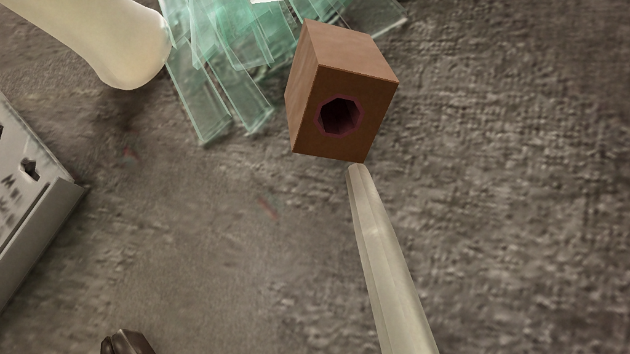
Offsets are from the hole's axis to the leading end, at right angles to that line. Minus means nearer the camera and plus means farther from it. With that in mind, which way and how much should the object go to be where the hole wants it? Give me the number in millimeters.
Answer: -2.7 mm

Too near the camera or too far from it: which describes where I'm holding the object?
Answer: Too far from it.

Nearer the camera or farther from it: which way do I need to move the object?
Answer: Nearer the camera.
